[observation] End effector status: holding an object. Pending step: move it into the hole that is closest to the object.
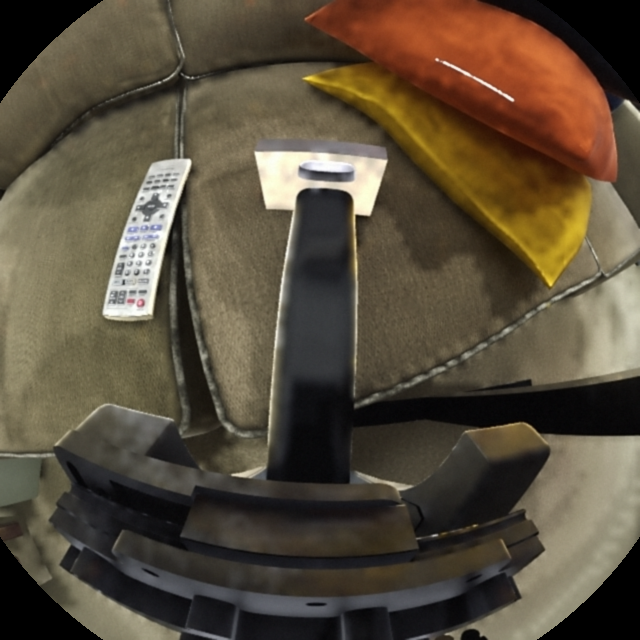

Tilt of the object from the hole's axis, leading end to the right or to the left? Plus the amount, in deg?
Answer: 0°

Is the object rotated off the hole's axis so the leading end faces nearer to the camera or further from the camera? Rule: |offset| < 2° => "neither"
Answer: neither

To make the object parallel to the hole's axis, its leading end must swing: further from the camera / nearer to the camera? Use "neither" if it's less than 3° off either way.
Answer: neither

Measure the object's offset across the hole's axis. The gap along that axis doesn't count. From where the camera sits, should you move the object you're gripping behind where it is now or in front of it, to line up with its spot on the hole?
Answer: In front

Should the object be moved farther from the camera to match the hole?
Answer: No

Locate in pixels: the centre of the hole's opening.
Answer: (327, 171)

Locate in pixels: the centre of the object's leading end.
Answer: (325, 194)

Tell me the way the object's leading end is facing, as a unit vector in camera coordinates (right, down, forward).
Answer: [0.06, -0.97, 0.25]

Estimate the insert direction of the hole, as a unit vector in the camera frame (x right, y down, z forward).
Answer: [0.06, -0.96, 0.27]

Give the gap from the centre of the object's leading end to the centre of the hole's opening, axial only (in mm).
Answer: 17.3

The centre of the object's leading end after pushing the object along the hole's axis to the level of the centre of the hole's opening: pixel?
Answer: (326, 178)
